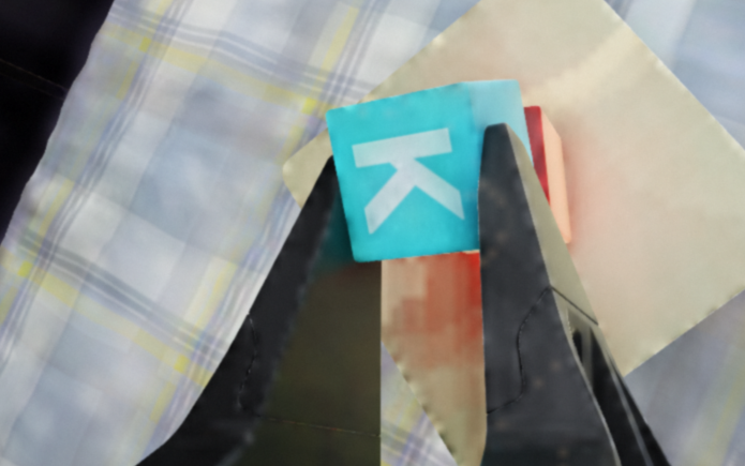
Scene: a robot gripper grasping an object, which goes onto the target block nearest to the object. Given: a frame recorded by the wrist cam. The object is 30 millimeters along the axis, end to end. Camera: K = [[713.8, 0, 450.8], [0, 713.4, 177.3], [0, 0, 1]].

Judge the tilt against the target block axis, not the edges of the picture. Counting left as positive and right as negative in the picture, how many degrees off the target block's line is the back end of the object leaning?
6°
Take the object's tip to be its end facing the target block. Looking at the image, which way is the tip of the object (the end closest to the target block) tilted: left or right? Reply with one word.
right
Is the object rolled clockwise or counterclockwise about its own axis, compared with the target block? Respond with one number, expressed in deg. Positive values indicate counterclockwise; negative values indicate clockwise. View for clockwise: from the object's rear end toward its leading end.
0
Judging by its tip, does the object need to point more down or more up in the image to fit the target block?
down
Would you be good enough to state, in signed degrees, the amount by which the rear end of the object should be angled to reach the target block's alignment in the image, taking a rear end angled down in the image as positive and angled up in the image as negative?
-20°
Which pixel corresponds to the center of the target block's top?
[483, 172]
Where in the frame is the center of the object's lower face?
[468, 157]
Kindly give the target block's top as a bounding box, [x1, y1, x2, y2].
[420, 102, 552, 241]
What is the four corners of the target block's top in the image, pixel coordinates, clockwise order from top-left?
[420, 122], [539, 102], [552, 226], [428, 241]
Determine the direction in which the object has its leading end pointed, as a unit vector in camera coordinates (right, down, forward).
[0.38, -0.14, 0.91]
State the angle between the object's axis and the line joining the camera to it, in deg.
22°
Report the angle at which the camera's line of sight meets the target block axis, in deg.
20°
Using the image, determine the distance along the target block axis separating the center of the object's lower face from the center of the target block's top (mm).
13.9 mm
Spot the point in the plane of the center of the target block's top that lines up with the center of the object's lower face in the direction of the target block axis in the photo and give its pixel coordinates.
[485, 171]
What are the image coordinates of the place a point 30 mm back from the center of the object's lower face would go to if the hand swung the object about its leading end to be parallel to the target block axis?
[420, 117]
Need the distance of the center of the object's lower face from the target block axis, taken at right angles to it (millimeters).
0.4 mm
